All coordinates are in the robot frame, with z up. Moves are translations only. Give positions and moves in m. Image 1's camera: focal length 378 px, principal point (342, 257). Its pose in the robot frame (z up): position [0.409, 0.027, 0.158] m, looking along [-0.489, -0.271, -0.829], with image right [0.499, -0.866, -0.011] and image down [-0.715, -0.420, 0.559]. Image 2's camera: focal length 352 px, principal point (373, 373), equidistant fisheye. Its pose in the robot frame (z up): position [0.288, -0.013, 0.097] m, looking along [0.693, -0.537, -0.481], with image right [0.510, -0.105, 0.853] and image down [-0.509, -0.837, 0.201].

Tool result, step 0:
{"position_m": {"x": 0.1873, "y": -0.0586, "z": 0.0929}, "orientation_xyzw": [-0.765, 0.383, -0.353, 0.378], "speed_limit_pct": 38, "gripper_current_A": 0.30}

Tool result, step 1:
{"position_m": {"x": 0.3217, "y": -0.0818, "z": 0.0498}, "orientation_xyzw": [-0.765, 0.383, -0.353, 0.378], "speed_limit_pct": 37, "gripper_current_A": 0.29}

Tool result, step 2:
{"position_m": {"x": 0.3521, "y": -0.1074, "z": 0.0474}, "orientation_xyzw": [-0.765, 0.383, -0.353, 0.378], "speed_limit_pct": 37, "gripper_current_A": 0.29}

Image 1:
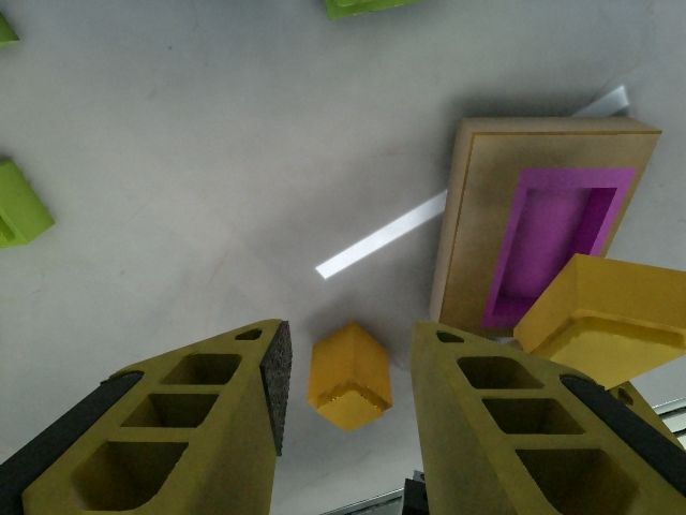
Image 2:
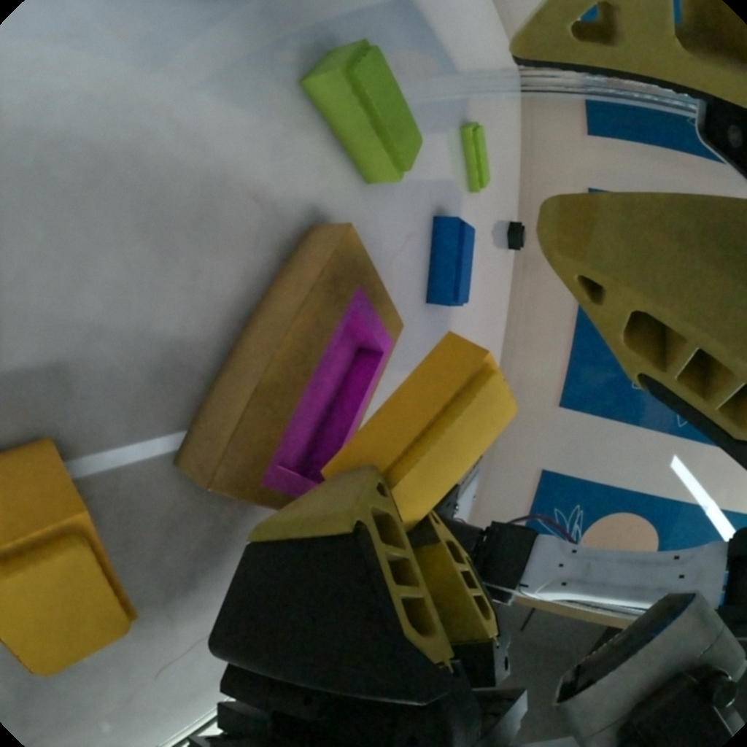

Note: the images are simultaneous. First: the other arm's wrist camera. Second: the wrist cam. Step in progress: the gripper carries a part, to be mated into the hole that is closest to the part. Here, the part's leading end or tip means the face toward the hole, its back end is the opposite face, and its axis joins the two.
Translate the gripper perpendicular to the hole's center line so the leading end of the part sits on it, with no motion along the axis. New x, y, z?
{"x": 0.3522, "y": -0.1070, "z": 0.0474}
